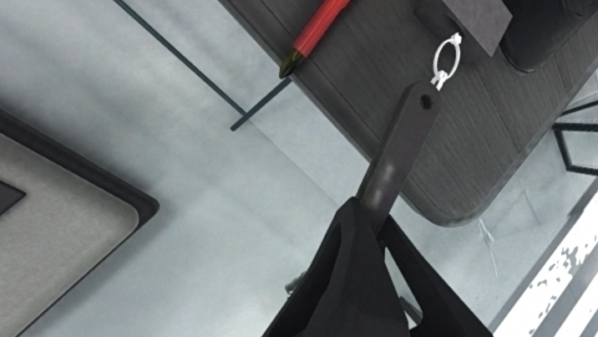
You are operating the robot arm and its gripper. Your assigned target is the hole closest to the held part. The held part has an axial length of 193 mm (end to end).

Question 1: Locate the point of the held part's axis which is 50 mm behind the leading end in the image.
(422, 111)
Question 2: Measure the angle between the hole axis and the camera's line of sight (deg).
56.7 deg
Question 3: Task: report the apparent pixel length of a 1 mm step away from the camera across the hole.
1.1
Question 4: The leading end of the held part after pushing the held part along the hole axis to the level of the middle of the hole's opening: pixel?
(460, 30)
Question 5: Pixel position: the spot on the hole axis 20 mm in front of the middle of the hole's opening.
(437, 57)
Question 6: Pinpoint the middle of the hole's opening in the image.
(453, 26)
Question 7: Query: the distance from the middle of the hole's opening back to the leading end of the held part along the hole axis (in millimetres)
2.8 mm
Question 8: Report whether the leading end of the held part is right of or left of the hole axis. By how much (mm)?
Right, 4.5 mm
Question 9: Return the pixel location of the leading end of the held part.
(458, 34)
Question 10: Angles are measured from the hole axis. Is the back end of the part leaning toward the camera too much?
Yes
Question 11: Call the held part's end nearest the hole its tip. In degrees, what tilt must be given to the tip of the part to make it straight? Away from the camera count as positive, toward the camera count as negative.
-4.7°
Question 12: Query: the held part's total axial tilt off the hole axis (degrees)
5.1 deg
